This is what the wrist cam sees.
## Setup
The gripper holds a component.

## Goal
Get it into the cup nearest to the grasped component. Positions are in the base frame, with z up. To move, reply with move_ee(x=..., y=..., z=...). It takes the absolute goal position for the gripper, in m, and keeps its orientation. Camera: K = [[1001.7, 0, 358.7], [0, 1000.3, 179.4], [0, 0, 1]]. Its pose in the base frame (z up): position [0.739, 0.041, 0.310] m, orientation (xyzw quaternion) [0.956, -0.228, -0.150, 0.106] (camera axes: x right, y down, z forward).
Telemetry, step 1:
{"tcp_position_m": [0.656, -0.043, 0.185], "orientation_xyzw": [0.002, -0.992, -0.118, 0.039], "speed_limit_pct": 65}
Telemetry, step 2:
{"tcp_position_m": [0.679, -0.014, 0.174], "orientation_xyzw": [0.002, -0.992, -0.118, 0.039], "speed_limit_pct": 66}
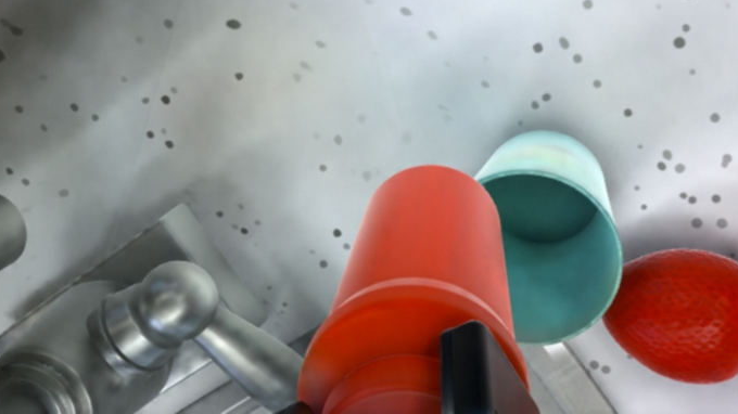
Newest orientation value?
[0.002, -0.992, -0.118, 0.039]

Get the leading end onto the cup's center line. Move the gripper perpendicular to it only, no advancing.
move_ee(x=0.688, y=-0.038, z=0.174)

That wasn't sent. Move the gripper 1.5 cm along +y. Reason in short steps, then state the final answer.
Now at [0.679, -0.014, 0.174]
Move by [0.000, 0.015, 0.000]
x: 0.679 + 0.000 = 0.679
y: -0.014 + 0.015 = 0.001
z: 0.174 + 0.000 = 0.174
=> move_ee(x=0.679, y=0.001, z=0.174)
